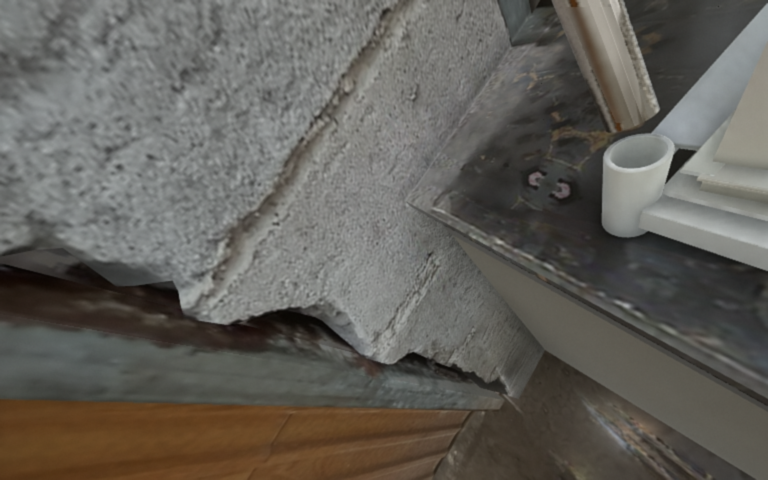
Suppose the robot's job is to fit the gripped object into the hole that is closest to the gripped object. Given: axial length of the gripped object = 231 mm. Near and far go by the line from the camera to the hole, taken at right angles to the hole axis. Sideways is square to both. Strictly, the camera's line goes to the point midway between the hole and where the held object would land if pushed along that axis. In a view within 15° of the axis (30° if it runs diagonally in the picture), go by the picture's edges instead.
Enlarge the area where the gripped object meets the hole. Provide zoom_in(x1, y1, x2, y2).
zoom_in(530, 0, 730, 200)
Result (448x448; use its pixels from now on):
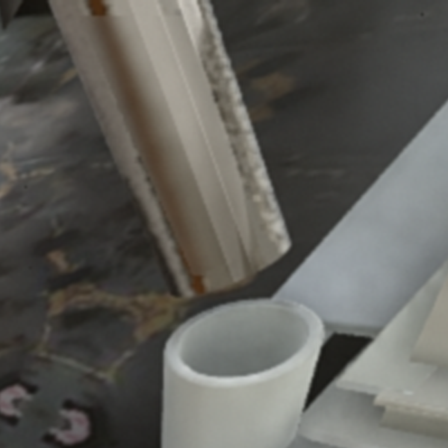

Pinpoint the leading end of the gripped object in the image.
[226, 268]

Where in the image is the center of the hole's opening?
[239, 340]

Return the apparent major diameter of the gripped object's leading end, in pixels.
131

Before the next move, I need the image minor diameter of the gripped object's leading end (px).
32

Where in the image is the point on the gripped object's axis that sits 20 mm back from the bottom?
[186, 163]

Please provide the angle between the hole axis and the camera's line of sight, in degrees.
43

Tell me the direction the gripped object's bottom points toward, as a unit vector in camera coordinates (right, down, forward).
[0.61, 0.74, 0.28]

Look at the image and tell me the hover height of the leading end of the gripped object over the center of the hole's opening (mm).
9.2

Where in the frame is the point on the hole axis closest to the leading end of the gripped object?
[245, 300]

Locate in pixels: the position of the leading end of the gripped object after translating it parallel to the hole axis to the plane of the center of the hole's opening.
[221, 308]

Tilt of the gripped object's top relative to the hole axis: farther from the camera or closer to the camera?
Farther

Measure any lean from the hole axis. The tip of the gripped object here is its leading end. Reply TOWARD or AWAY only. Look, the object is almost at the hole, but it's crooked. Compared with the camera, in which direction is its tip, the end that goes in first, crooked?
TOWARD

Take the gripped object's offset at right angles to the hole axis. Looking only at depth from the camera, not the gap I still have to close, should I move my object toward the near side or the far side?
Toward the near side.

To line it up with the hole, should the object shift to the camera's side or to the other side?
the camera's side

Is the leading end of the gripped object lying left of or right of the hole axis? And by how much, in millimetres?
2.9 mm left

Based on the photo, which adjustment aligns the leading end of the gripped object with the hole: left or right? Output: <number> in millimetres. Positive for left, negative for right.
-2.9
